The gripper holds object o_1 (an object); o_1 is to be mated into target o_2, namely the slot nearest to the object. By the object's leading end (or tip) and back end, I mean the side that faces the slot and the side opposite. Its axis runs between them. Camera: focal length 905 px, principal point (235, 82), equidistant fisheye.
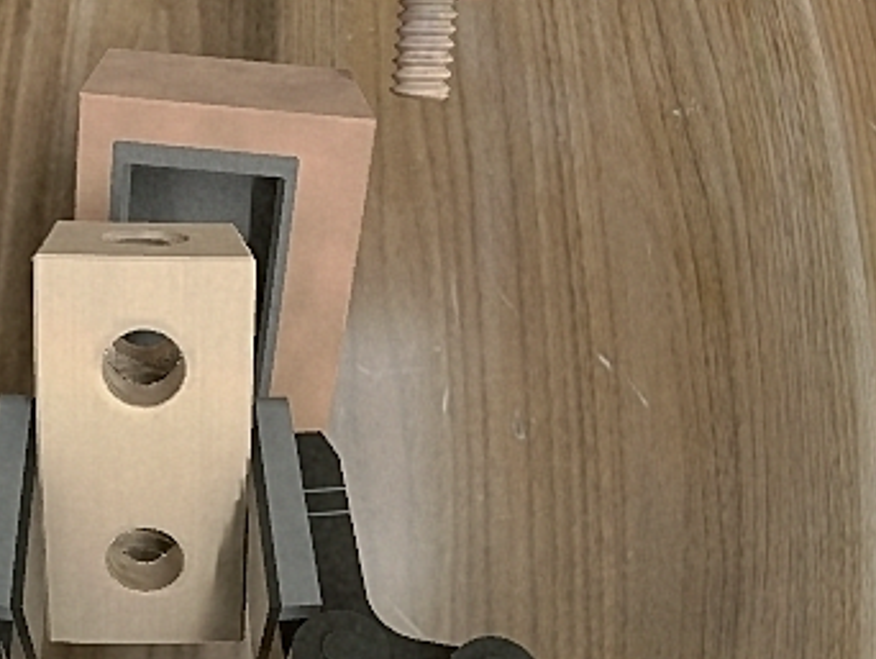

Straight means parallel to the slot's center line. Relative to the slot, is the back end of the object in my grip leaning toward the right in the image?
Yes

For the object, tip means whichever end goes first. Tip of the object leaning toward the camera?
No

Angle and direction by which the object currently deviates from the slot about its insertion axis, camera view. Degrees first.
3° counterclockwise

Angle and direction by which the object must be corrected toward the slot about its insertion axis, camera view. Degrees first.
3° clockwise

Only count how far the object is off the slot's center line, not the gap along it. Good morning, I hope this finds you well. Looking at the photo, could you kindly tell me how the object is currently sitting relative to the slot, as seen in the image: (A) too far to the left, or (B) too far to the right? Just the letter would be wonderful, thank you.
A

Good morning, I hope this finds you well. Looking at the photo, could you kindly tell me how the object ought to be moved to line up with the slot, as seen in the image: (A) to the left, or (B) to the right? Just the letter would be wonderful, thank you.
B

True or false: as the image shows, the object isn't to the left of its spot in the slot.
False
